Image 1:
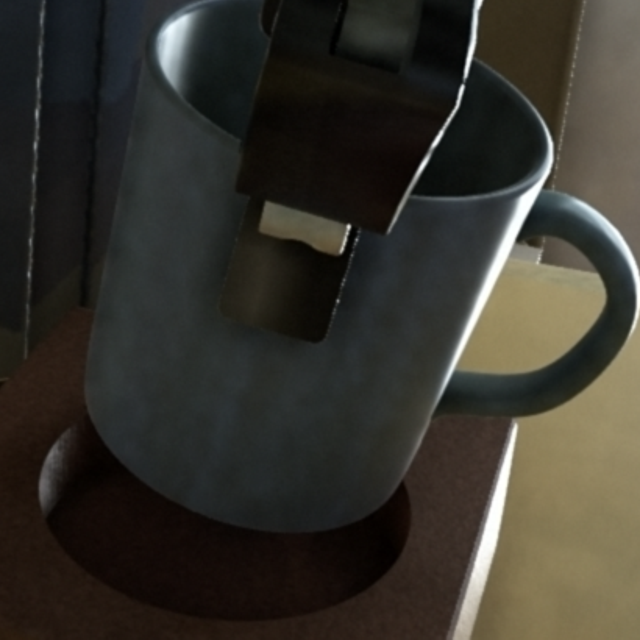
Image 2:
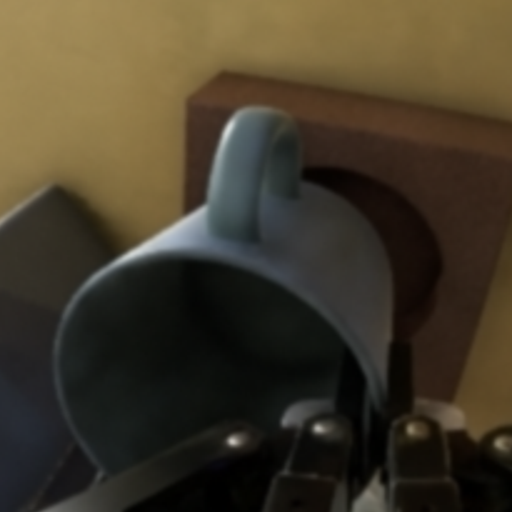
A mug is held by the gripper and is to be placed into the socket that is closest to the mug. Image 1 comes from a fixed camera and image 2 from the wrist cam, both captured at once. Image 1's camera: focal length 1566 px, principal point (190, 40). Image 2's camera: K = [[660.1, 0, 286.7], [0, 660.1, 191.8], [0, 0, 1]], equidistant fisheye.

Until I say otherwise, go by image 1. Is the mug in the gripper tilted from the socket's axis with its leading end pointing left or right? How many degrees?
Left, 9.8°
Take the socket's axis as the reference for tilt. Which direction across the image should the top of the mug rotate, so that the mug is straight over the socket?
Left
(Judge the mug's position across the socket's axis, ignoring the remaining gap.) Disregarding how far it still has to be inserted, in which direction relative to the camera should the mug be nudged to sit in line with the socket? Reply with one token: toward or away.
toward
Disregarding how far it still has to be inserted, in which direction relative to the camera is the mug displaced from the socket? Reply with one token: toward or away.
away
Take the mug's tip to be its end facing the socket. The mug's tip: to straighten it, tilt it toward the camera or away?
Toward, by 3.5°.
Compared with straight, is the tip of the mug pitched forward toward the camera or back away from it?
The tip is pitched back away from the camera.
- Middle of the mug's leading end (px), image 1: (245, 413)
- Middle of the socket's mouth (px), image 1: (225, 489)
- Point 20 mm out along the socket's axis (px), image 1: (232, 415)
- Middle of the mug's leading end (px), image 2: (285, 280)
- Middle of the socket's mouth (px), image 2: (329, 270)
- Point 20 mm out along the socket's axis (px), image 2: (318, 299)
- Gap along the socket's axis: 11.7 mm
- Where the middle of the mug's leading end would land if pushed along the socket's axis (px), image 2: (293, 264)
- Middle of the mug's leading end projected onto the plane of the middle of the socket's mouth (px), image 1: (241, 455)
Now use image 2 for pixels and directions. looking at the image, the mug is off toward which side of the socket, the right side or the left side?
the left side
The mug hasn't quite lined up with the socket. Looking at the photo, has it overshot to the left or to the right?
It has overshot to the left.
